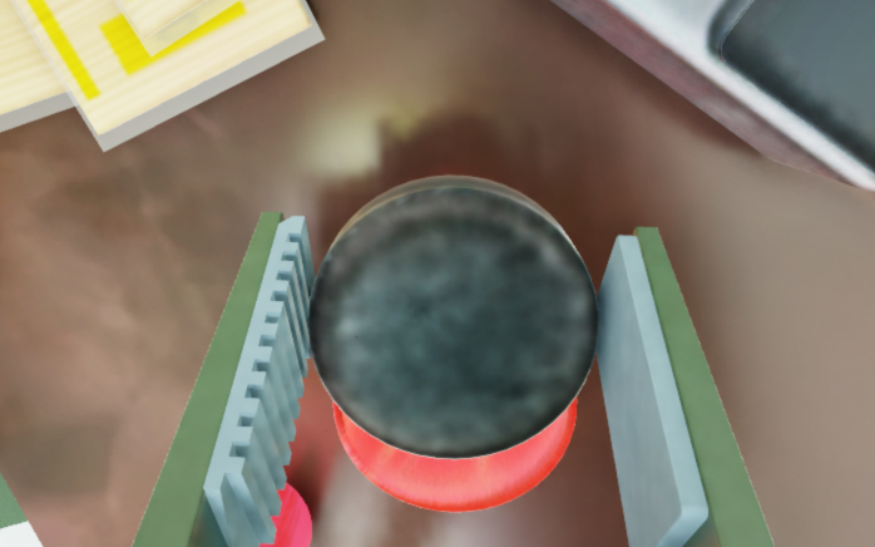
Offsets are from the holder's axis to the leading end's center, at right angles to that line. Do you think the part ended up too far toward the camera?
Yes
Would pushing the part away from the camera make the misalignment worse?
No
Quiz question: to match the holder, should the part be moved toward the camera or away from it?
Away from it
